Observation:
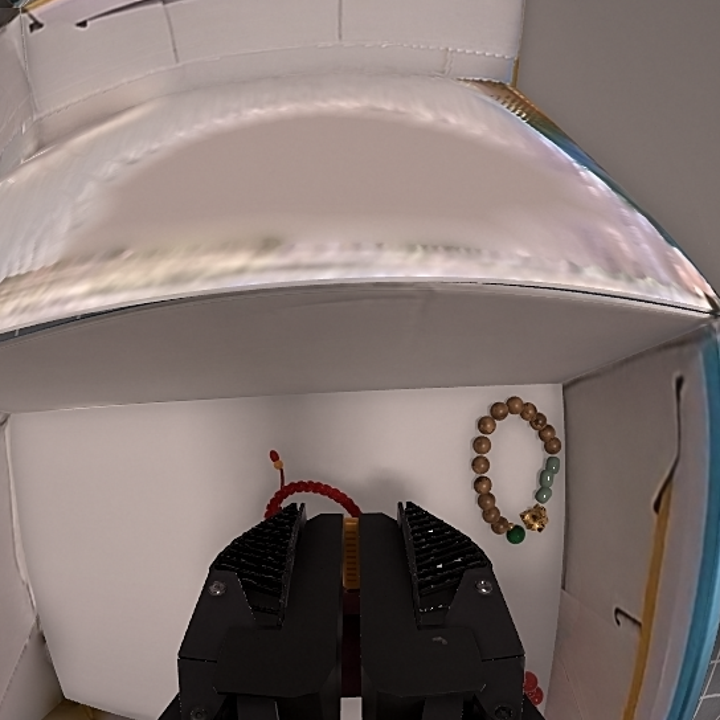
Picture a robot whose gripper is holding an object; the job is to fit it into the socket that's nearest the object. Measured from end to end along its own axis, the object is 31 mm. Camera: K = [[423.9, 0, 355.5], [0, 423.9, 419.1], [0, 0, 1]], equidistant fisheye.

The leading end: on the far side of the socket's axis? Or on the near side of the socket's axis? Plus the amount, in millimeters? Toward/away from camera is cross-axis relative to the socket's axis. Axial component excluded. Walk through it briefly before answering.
Leading end at (352, 587), socket at (356, 590)
Gap along the axis ≈ 0.6 mm
Pushed straight in, it lands at (352, 589)
Its miss has a component of 1.6 px to the far side
Scale that way ≈ 0.83 px/mm
Offset = 1.6 / 0.83 = 1.9 mm
So: 1.9 mm to the far side
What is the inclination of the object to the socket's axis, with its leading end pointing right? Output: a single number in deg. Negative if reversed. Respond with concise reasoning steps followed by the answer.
Leading end at (352, 587)
30 mm back along its center line: (350, 519)
If it were straight, that would be at (344, 515)
The difference has a component of 5.8 px right
At about 2.64 px/mm, that's 5.8 / 2.64 = 2.2 mm
Its rear end leans asin(2.2 / 30) = 4° that way, so its leading end points left
So: -4
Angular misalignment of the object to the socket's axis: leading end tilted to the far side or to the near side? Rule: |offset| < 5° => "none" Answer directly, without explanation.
far side
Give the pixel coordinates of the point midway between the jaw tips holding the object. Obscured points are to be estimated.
(351, 524)
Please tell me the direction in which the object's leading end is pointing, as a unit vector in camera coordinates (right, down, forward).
[0.02, 0.99, 0.15]
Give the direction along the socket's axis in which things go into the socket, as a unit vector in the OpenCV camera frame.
[0.10, 0.99, -0.06]
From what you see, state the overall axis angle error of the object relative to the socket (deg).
13
